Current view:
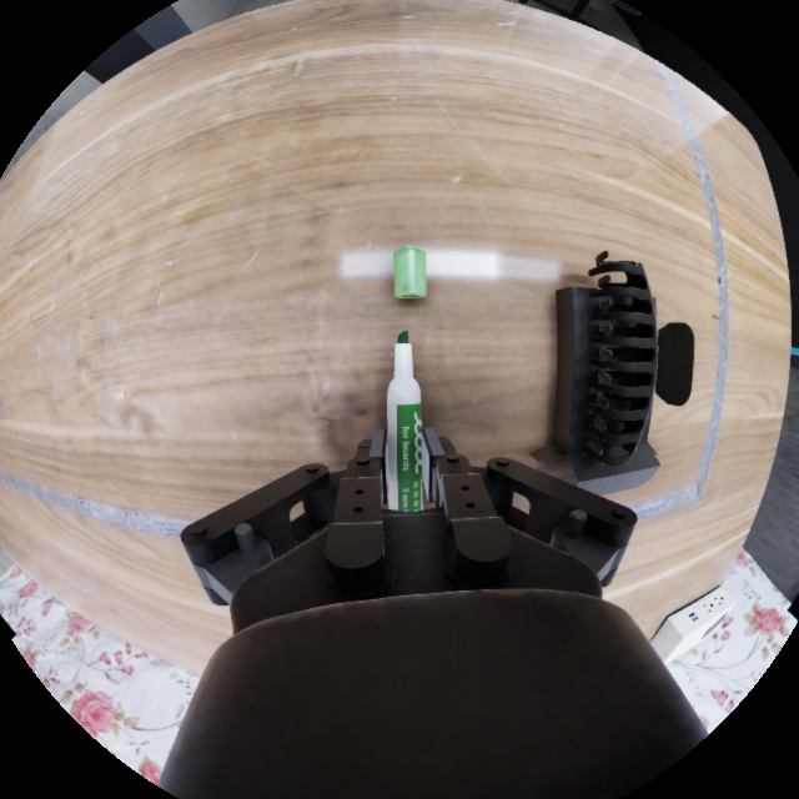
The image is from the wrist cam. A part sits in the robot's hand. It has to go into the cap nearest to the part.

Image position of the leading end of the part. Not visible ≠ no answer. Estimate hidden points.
(404, 330)
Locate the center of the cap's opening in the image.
(410, 296)
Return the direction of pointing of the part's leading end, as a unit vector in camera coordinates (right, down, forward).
[-0.02, -1.00, -0.10]
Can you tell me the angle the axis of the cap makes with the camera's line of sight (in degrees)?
82°
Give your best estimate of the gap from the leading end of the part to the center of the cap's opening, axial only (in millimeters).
17.4 mm
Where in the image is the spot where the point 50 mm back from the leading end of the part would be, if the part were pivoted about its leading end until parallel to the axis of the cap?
(406, 430)
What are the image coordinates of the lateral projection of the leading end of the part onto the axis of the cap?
(411, 330)
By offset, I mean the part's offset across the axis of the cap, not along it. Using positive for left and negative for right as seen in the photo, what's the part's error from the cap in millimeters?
+3.4 mm
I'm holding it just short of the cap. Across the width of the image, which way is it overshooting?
To the left.
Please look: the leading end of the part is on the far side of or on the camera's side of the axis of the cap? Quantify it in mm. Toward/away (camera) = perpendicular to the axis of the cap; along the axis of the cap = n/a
Can't tell exactly from this view: somewhere between 10.0 mm to the camera's side and 10.0 mm to the far side. I'd look again from closer, or from another side.
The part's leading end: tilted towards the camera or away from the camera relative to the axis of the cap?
Away
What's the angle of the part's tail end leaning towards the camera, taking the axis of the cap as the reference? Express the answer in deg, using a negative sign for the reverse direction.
+5
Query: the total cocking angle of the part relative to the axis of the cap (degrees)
5°
